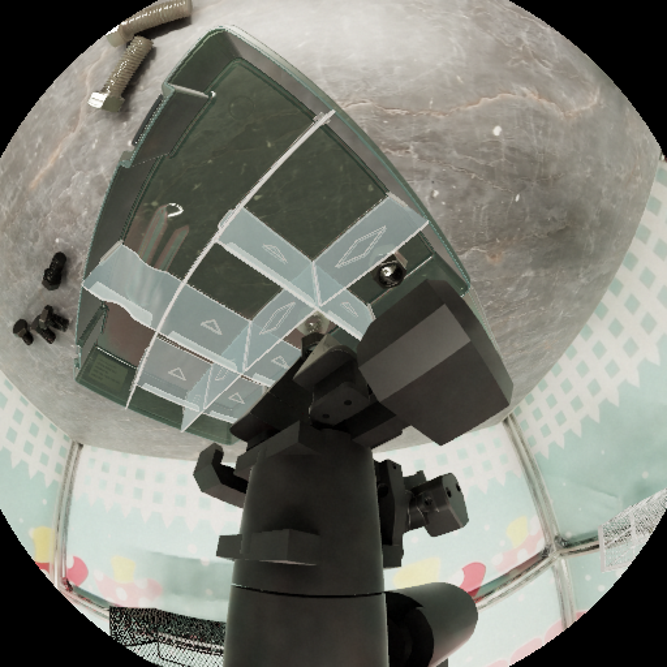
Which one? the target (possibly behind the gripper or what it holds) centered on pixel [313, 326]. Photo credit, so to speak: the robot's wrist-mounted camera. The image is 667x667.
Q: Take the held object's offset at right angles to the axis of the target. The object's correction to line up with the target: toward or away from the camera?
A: Toward
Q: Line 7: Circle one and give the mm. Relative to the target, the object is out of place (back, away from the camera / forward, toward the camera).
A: Back, away from the camera, 2 mm
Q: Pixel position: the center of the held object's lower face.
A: (314, 343)
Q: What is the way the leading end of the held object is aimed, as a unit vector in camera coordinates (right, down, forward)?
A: [-0.14, -0.66, 0.74]
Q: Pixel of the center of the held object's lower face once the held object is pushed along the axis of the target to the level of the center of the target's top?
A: (313, 328)
